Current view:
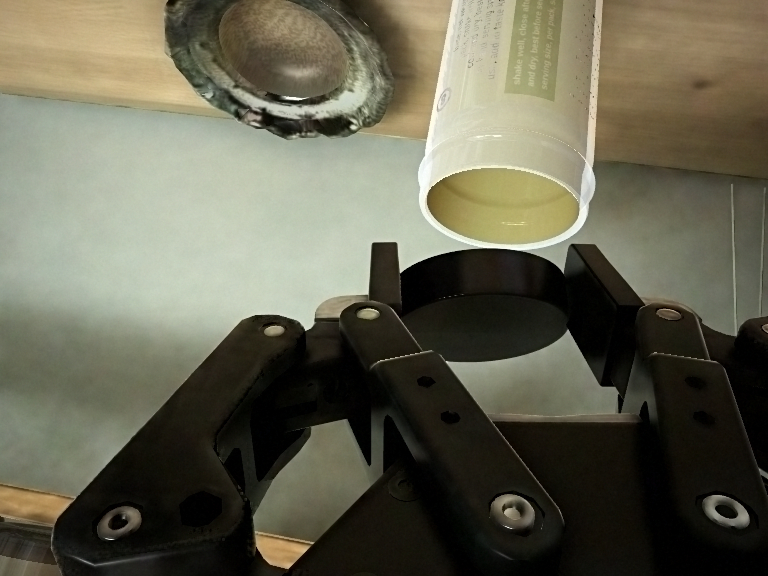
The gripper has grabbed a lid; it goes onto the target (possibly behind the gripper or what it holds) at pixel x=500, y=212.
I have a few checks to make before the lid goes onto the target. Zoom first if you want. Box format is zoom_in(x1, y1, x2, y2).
zoom_in(310, 50, 650, 390)
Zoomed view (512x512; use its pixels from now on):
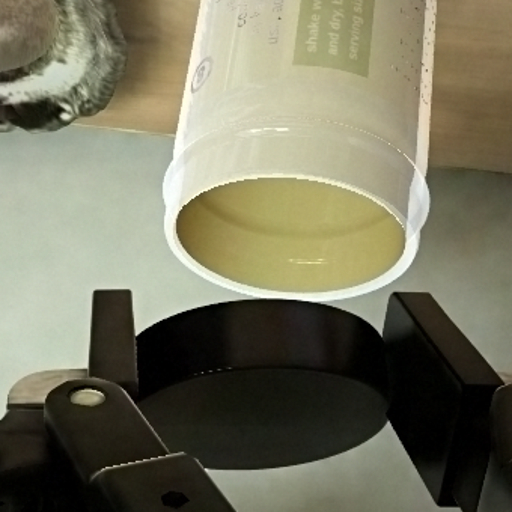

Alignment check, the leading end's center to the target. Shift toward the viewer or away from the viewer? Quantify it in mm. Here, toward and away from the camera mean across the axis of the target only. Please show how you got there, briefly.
Leading end at [249, 364], target at [287, 244]
Gap along the axis ≈ 16.9 mm
Pushed straight on, it lands at [259, 287]
Its miss has a component of 45.3 px away from the viewer
Scale that way ≈ 2.56 px/mm
Offset = 45.3 / 2.56 = 17.7 mm
=> Toward, 17.7 mm

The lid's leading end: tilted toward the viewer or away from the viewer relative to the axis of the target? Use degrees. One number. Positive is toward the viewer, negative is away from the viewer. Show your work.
If it were straight, the lid would be seen about 67° from end-on
It's seen about 64° from end-on
Its rear end leans 67 - 64 = 3° toward the viewer, so its leading end points away from the viewer
=> -3

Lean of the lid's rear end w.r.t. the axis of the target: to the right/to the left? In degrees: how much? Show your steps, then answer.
Leading end at [249, 364]
10 mm back along its center line: [252, 412]
If it were straight, that would be at [242, 412]
The difference has a component of 10.0 px to the right
At about 5.37 px/mm, that's 10.0 / 5.37 = 1.9 mm
Its rear end leans asin(1.9 / 10) = 11° that way, so its leading end points to the left
=> Right, 11°
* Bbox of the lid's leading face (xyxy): [118, 297, 384, 416]
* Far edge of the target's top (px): [278, 301]
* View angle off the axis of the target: 60°
